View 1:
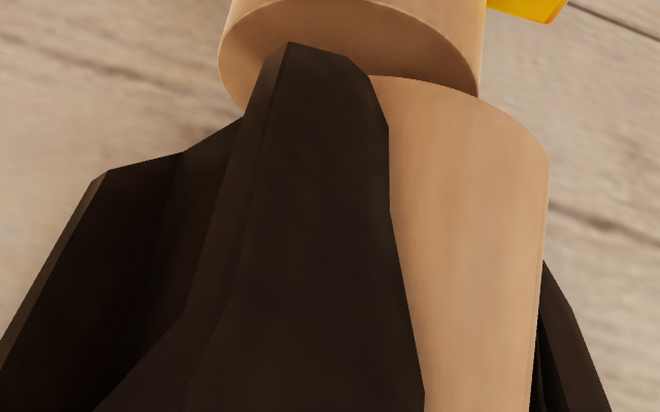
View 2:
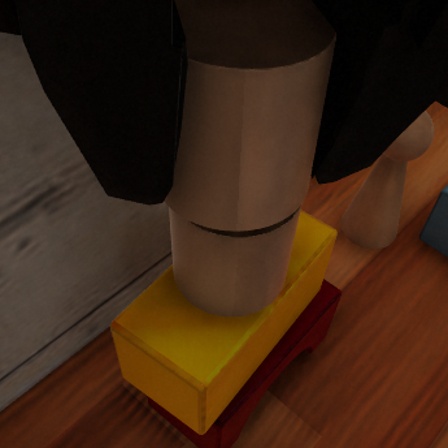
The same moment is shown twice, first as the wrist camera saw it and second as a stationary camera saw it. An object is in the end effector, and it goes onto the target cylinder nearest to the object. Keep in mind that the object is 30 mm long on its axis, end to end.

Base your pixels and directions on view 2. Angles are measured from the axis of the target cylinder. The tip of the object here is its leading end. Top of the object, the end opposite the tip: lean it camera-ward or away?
Camera-ward
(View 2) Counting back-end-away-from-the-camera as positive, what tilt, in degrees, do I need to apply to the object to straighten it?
-3 degrees
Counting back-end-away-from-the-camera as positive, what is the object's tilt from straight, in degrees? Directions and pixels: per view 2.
3 degrees
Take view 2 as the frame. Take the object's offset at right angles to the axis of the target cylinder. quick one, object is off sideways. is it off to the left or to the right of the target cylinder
to the left
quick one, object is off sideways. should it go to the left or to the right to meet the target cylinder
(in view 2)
to the right
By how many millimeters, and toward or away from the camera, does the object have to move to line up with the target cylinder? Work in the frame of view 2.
7.3 mm away from the camera.
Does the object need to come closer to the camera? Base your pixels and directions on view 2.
No.
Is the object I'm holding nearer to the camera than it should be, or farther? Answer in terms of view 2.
It's nearer than it should be.
